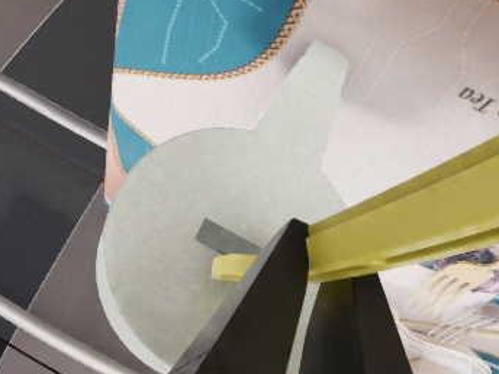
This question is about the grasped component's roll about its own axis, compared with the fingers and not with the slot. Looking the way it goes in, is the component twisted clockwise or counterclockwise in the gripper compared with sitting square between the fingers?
It's twisted counterclockwise in the gripper.

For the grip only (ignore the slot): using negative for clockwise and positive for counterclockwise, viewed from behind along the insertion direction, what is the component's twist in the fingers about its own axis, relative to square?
14°

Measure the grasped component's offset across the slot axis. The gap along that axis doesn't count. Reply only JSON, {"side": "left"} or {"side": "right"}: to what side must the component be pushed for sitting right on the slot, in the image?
{"side": "left"}

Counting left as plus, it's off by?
-2 mm

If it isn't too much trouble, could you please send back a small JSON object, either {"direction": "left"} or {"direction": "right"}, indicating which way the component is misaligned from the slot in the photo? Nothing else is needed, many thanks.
{"direction": "right"}

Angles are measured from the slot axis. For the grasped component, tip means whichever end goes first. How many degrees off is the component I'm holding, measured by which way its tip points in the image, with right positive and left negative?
2°

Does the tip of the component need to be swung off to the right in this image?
No.

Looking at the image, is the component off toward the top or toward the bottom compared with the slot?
It's off toward the bottom of the image.

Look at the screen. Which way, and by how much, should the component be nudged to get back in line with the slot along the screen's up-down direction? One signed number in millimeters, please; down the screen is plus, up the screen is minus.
-7 mm

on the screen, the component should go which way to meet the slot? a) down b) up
b

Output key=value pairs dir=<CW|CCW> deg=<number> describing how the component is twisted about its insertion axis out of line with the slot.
dir=CCW deg=18

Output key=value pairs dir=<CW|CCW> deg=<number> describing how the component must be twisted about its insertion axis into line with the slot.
dir=CW deg=18

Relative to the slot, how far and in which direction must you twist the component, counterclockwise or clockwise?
Twist it 18° clockwise.

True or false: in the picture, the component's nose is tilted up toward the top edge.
True
